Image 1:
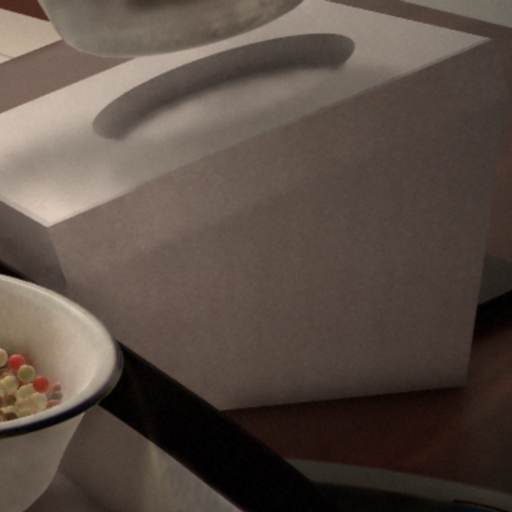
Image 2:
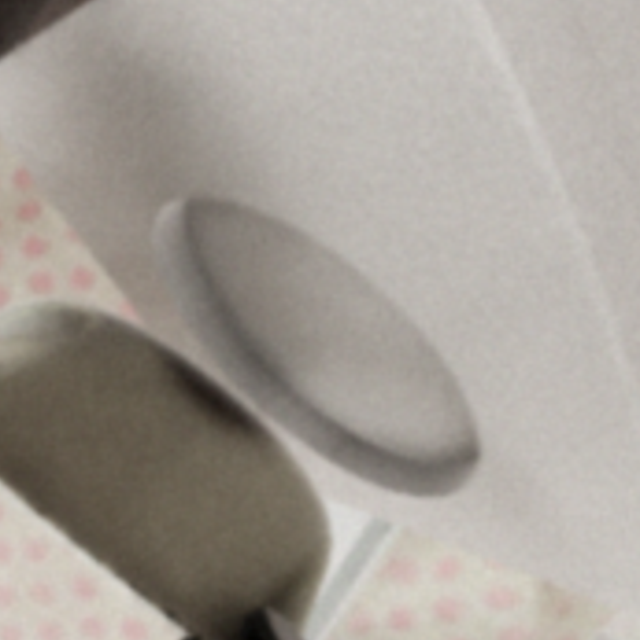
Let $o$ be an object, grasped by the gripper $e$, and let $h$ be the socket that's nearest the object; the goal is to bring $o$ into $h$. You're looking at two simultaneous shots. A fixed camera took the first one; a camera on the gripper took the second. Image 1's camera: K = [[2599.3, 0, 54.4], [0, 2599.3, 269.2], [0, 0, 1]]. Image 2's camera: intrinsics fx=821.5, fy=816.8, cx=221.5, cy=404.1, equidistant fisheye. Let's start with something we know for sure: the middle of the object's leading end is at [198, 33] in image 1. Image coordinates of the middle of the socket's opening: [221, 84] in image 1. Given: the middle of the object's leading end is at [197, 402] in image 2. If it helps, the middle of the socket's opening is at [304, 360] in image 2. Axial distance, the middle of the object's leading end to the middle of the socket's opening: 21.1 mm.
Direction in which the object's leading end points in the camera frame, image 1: [0.25, 0.93, 0.26]
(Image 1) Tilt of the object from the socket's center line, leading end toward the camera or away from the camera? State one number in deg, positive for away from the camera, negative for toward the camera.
-2
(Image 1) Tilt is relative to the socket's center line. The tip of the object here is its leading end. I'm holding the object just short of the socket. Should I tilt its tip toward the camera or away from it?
Away from the camera.
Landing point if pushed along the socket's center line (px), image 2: [260, 335]
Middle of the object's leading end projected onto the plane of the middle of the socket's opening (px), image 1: [218, 95]
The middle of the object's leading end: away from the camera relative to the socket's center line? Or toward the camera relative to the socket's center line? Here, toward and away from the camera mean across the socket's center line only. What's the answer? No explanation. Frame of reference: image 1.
Toward
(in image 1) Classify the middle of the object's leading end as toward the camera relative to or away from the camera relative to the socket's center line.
Toward
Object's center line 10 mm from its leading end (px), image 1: [190, 2]
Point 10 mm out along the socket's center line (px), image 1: [212, 55]
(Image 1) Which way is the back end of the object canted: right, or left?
It's canted right.
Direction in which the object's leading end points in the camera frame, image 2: [0.61, -0.75, 0.26]
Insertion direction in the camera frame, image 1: [0.32, 0.90, 0.29]
